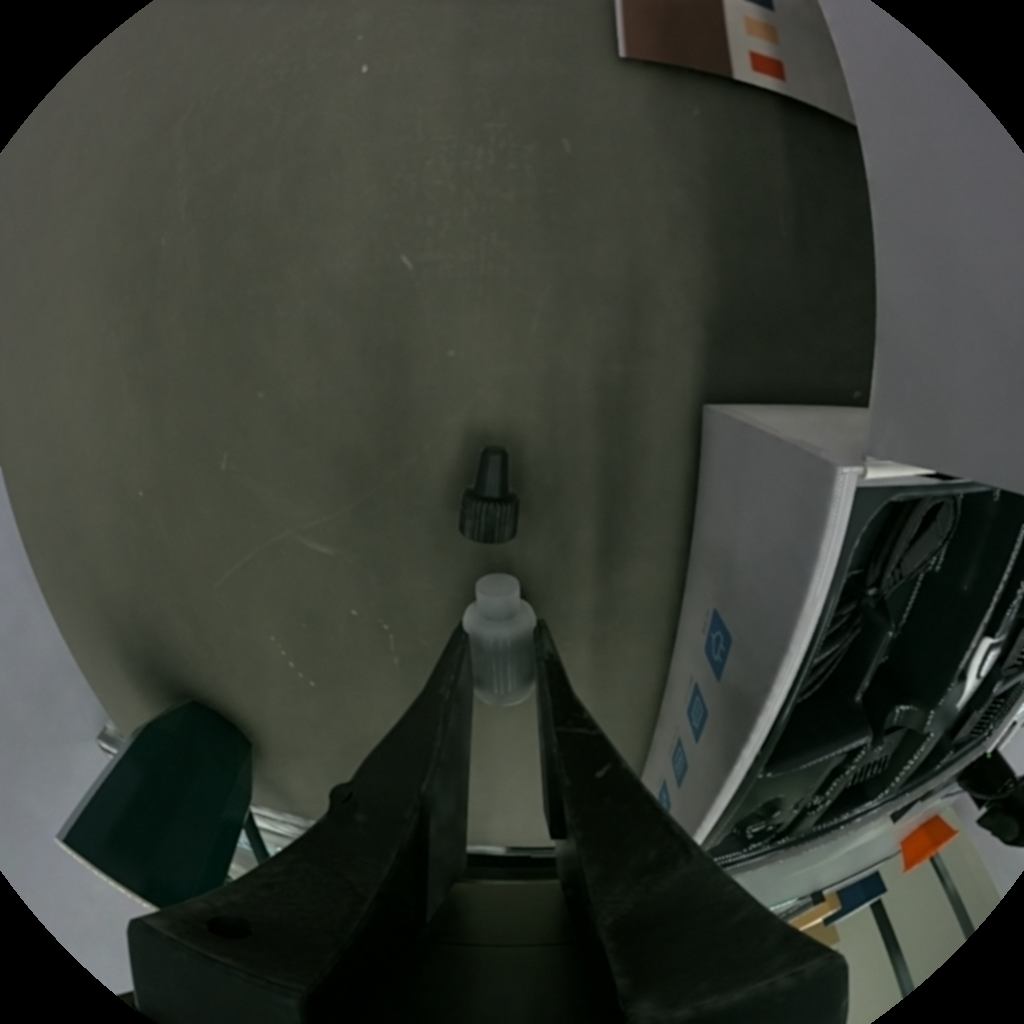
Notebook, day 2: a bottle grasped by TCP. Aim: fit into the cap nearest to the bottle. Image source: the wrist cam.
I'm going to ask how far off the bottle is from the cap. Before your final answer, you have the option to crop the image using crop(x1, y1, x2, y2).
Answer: crop(390, 500, 620, 730)
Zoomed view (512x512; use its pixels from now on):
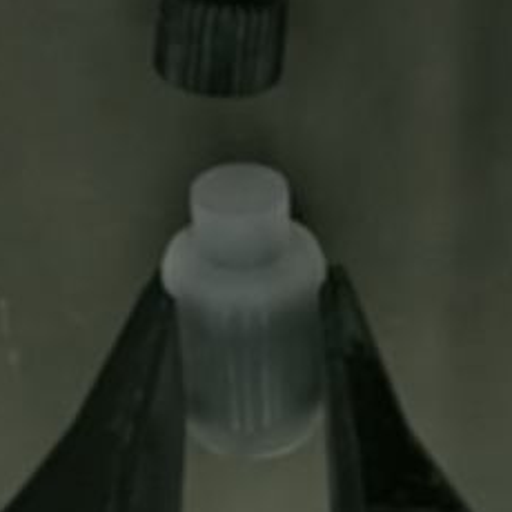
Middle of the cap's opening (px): (217,71)
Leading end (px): (239,189)
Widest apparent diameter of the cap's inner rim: 104 px
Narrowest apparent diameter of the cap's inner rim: 46 px
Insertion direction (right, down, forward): [0.11, -0.91, -0.39]
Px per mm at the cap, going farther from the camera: 3.6
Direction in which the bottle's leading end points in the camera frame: [-0.03, -0.91, -0.40]
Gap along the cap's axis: 12.5 mm
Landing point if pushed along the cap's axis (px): (249,99)
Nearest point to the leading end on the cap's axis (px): (208,158)
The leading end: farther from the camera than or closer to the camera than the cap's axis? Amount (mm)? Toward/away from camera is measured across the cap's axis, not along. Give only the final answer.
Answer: Closer, 6.4 mm
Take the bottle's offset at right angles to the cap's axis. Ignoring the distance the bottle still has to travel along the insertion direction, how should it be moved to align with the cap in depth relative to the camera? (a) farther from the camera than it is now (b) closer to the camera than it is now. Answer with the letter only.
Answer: a
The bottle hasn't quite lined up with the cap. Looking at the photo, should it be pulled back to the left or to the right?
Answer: It should be pulled back to the left.
